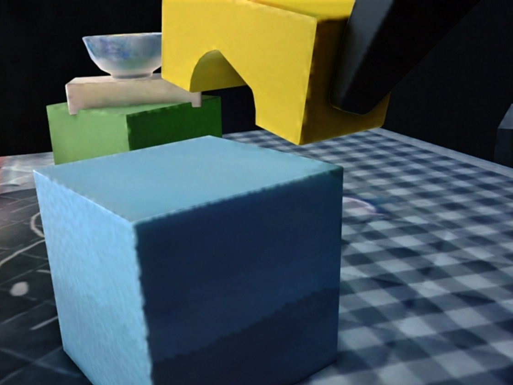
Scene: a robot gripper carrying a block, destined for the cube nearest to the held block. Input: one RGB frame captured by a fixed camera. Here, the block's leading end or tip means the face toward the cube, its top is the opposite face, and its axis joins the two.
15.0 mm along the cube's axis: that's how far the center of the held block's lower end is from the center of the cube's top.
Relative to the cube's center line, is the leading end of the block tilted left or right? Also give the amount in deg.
Left, 6°
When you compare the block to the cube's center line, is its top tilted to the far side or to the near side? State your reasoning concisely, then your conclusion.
If it were straight, the block would be seen about 82° from end-on
It's seen about 73° from end-on
Its top leans 82 - 73 = 9° to the near side, so its leading end points to the far side
Final answer: Near side
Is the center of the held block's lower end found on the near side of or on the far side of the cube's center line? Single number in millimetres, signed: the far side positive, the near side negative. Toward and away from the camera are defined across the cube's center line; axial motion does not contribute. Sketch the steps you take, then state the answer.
Leading end at x=262, y=101, cube at x=181, y=166
Gap along the axis ≈ 15.0 mm
Pushed straight on, it lands at x=263, y=155
Its miss has a component of 7.2 px to the far side
Scale that way ≈ 0.9 px/mm
Offset = 7.2 / 0.9 = 8.0 mm
Final answer: 8.0
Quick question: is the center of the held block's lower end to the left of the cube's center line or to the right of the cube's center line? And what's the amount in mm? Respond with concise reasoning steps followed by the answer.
Leading end at x=262, y=101, cube at x=181, y=166
Gap along the axis ≈ 15.0 mm
Pushed straight on, it lands at x=263, y=155
Its miss has a component of 82.6 px right
Scale that way ≈ 3.68 px/mm
Offset = 82.6 / 3.68 = 22.4 mm
Final answer: Right, 22.4 mm
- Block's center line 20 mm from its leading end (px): x=270, y=23
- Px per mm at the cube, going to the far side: 1.0
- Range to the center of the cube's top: 14.4 cm
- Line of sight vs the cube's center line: 76°
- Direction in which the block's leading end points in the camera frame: [-0.06, 0.87, 0.49]
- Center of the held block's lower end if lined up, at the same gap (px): x=177, y=109
